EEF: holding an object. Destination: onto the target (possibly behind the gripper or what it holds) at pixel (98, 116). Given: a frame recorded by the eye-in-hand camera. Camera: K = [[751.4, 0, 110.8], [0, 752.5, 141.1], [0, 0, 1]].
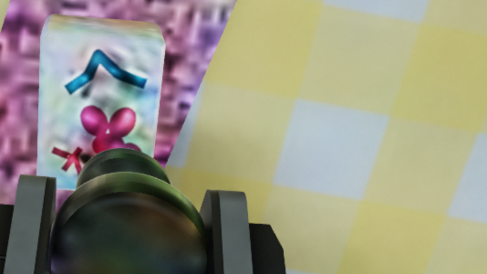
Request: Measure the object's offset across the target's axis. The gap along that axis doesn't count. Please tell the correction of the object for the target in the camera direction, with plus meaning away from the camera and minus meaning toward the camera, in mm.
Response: -6.4 mm
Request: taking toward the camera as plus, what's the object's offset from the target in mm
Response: -6.4 mm
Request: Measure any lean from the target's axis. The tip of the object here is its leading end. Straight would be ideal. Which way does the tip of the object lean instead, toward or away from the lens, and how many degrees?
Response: Toward the lens, 3°
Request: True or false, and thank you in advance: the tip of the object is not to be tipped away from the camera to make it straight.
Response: False
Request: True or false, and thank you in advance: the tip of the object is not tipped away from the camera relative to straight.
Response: True
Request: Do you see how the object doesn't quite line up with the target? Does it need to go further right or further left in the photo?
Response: It needs to go further left.
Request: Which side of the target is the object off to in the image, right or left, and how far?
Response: Right, 5.3 mm
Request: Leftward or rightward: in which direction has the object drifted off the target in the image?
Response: Rightward
